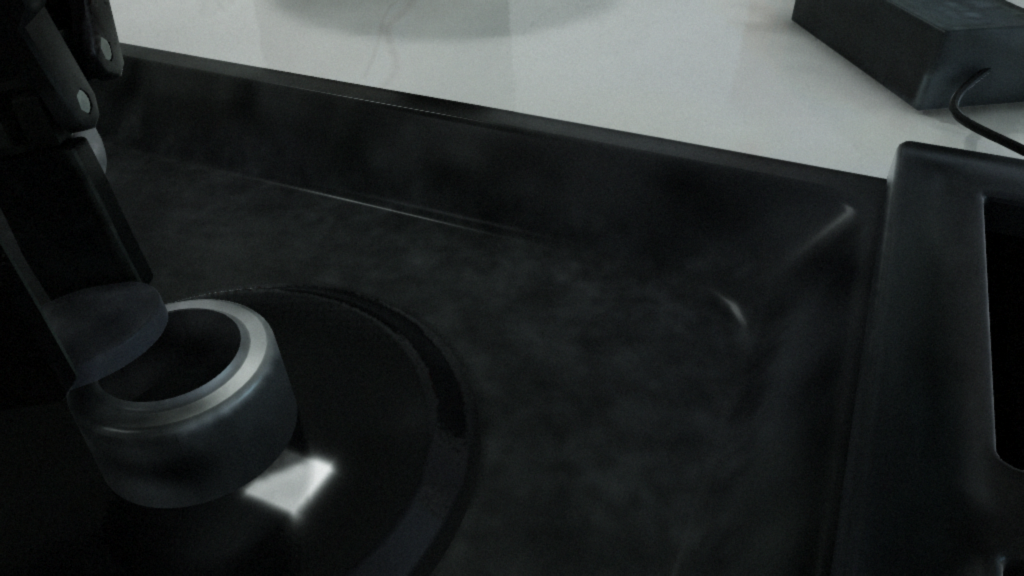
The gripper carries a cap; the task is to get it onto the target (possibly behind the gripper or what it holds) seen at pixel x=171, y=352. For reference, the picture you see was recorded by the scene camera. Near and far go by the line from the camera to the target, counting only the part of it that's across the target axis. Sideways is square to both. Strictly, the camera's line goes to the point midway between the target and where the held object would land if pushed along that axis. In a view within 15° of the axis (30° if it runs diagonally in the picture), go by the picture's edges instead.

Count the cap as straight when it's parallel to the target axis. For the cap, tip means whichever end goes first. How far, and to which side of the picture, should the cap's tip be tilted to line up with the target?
3° to the left
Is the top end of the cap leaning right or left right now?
Left
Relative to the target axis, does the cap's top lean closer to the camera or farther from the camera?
farther
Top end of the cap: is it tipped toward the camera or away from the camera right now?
away
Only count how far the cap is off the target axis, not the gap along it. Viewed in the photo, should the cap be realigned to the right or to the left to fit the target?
Right
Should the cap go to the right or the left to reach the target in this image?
The right
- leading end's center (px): (87, 344)
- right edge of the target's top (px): (242, 324)
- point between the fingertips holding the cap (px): (74, 345)
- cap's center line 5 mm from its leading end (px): (77, 326)
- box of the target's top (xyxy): [92, 306, 245, 406]
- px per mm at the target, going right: 4.9
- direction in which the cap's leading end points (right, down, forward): [0.15, 0.83, 0.53]
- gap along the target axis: 5 mm
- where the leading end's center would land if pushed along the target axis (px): (96, 361)
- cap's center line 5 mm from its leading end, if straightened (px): (79, 327)
